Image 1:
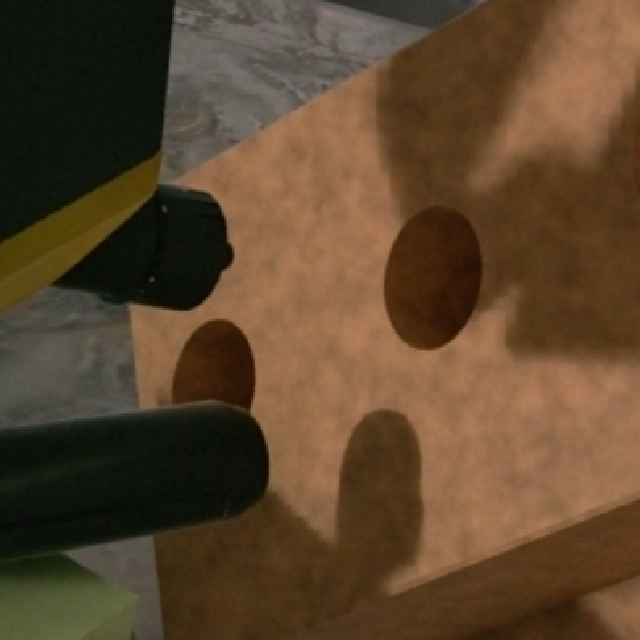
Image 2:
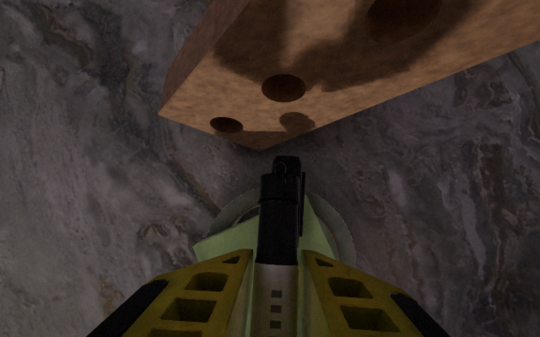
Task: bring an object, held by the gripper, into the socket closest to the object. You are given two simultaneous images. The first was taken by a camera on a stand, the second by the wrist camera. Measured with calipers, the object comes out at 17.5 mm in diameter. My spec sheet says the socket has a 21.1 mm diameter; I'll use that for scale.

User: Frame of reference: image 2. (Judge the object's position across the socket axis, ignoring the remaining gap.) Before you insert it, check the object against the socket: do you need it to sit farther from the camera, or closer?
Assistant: Closer
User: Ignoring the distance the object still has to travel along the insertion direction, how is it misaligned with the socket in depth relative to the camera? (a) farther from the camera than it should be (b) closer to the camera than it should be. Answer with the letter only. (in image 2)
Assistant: a
